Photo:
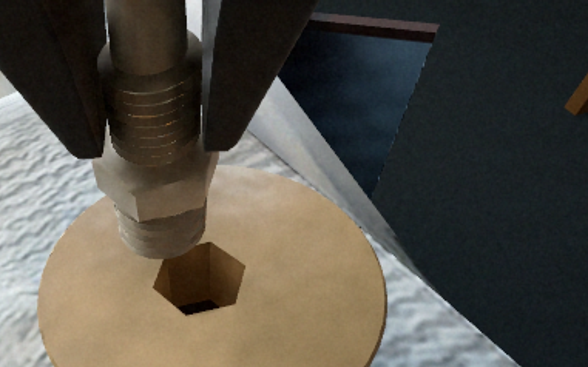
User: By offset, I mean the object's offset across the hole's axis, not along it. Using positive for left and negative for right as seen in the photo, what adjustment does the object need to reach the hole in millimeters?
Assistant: -6 mm
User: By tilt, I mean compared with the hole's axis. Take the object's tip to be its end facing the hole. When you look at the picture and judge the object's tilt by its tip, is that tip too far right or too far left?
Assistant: The tip is too far left.
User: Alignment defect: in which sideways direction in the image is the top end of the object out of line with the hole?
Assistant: Right
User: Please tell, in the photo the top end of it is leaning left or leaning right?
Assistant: right
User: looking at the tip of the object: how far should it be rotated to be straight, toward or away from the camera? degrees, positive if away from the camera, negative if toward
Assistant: -6°
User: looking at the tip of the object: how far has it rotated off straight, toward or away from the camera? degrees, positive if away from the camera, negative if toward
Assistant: +6°
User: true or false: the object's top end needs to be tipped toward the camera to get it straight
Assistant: false
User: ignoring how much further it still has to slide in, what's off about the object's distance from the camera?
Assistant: it's too close
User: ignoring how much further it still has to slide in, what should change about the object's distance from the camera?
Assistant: make it farther
